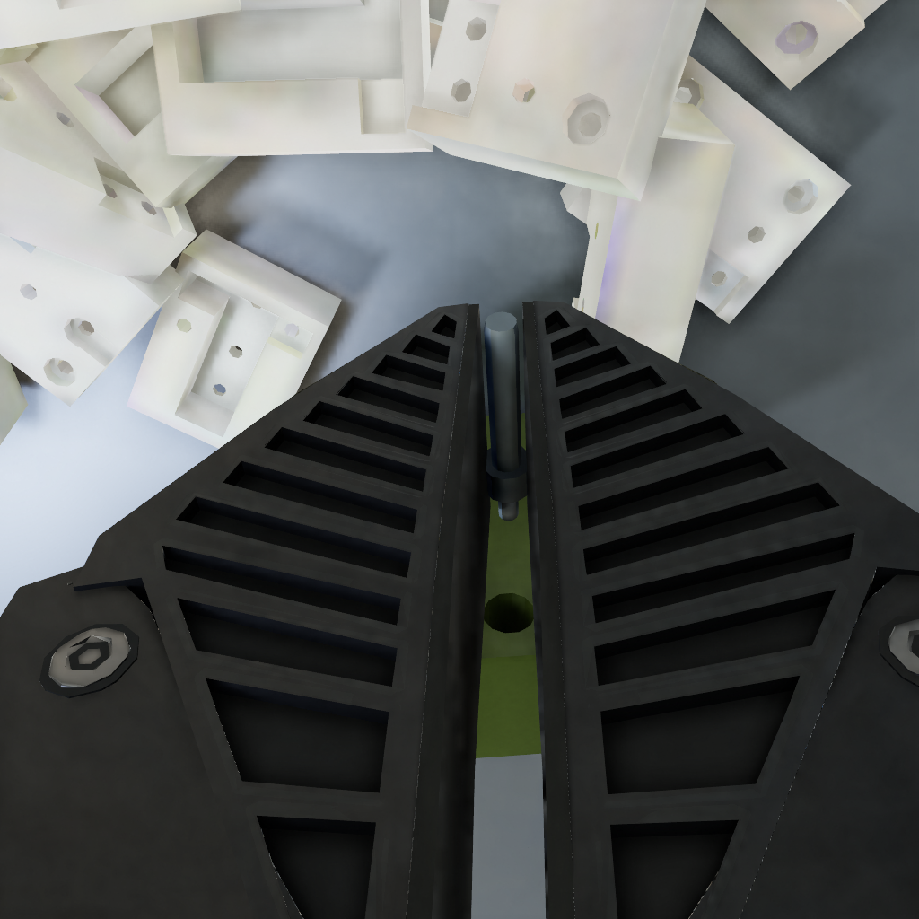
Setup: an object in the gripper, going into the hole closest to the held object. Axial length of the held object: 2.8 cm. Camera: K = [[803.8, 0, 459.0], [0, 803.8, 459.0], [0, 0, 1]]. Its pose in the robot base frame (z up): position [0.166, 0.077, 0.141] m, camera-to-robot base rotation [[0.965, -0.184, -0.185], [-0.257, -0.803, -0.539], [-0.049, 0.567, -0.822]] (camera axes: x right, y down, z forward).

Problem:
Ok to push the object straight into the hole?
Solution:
No. Swing the object's back end 9 degrees away from the viewer, pivoting on its leading end. Shift the object 6.5 mm away from the viewer. Then guide it straight in.
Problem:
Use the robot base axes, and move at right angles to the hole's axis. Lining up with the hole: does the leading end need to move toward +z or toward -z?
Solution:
-z
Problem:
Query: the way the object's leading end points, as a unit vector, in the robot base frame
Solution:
[-0.20, -0.97, -0.16]
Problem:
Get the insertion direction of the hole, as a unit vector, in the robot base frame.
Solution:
[-0.22, -0.97, 0.00]
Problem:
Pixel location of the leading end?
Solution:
(508, 512)
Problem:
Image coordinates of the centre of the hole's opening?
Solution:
(508, 612)
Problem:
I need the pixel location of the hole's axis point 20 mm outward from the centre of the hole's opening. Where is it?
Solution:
(509, 504)
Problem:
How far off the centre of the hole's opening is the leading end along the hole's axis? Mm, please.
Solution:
23.8 mm
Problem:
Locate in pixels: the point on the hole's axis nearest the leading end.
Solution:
(509, 481)
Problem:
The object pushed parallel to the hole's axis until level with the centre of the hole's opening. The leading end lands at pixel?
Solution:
(508, 646)
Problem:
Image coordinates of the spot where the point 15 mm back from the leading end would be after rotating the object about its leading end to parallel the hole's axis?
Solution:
(508, 408)
